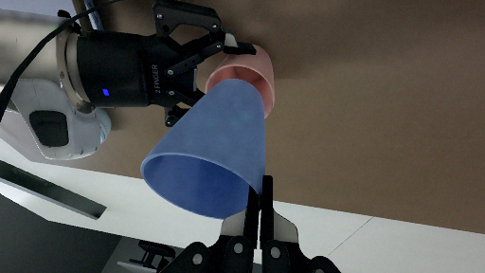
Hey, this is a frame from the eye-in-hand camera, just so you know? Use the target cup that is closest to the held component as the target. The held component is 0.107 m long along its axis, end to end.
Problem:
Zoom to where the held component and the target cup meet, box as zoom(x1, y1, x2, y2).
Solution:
zoom(130, 30, 350, 250)
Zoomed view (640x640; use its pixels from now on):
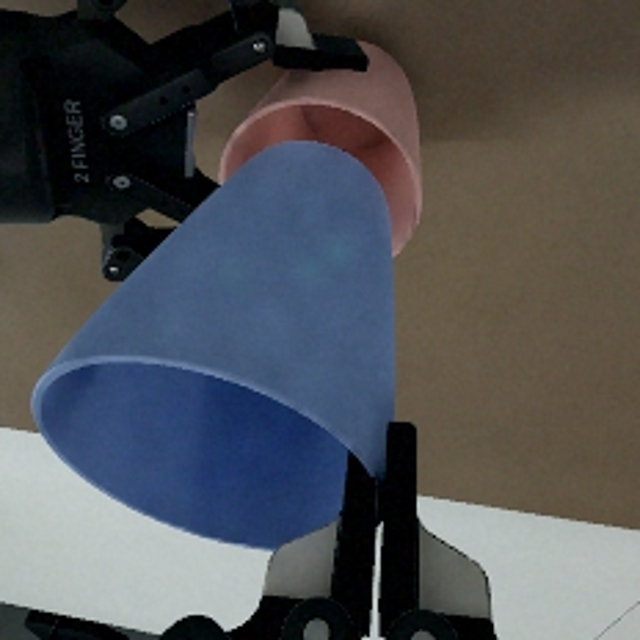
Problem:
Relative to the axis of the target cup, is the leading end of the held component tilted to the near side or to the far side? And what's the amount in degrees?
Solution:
Near side, 2 degrees
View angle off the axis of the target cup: 34 degrees
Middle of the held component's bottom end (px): (312, 209)
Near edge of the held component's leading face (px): (334, 144)
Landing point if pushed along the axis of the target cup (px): (319, 189)
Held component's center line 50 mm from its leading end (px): (275, 303)
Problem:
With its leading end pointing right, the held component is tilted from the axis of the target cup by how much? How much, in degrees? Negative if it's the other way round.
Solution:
+2
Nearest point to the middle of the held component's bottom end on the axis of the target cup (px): (311, 219)
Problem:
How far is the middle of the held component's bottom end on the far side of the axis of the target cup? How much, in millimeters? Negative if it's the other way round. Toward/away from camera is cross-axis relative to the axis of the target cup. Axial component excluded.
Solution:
-4.6
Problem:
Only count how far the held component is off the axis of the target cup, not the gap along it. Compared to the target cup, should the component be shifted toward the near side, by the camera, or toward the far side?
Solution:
Toward the far side, 4.6 mm.
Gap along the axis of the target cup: 13.7 mm
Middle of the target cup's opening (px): (318, 199)
